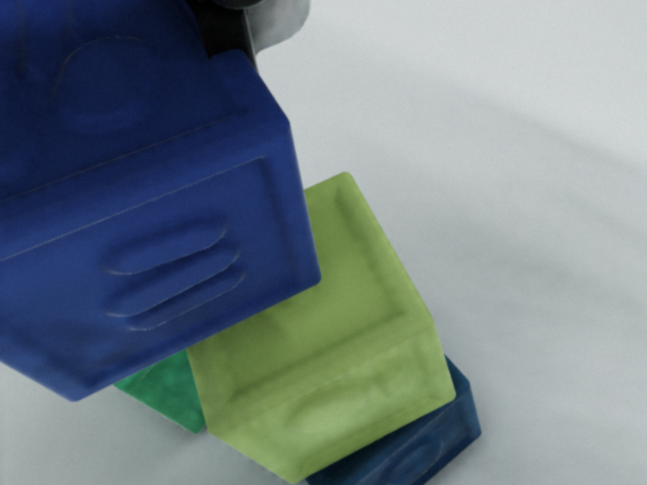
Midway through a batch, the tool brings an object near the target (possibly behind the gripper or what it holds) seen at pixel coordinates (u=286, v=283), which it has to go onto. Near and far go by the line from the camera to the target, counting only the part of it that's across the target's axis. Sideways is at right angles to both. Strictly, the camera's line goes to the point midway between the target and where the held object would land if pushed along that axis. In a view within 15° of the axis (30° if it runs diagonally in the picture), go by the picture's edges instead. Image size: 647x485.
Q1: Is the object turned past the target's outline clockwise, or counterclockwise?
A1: counterclockwise

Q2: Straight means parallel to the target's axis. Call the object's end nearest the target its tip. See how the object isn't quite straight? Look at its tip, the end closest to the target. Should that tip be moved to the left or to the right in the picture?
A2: Right

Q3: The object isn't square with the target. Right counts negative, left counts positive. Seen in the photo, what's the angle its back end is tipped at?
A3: -6°

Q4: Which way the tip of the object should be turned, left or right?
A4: It should be turned to the right.

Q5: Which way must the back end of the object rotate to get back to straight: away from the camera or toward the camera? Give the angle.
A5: Away from the camera, 10°

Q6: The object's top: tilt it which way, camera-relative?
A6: Away from the camera.

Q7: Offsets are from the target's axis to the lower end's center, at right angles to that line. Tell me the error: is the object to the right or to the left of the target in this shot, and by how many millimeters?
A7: To the left, 16.1 millimeters

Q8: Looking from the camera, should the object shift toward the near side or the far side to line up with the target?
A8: Near side

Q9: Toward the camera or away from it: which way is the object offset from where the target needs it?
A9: Away

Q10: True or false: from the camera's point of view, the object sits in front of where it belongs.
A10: False
